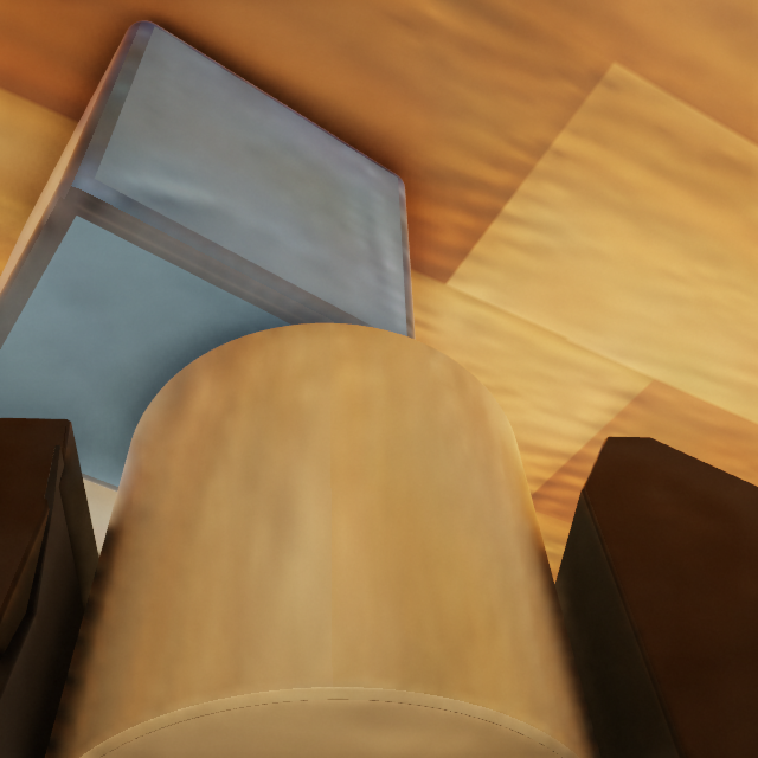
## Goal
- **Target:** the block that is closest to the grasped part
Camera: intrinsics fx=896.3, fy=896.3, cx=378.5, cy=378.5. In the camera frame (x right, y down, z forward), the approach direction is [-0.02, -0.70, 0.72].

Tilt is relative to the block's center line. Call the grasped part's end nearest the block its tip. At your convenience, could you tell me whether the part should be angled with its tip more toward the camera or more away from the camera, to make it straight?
Toward
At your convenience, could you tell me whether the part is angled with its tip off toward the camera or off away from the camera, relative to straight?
Away
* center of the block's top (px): x=170, y=399
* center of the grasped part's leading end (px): x=326, y=481
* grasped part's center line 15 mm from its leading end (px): x=326, y=644
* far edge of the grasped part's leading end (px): x=301, y=608
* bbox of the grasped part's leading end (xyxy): [129, 317, 516, 608]
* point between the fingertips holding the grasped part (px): x=326, y=536
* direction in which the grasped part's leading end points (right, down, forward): [-0.05, -0.59, 0.81]
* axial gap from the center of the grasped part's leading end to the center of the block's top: 8.2 mm
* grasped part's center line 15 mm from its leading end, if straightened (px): x=319, y=664
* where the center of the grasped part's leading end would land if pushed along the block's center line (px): x=328, y=404
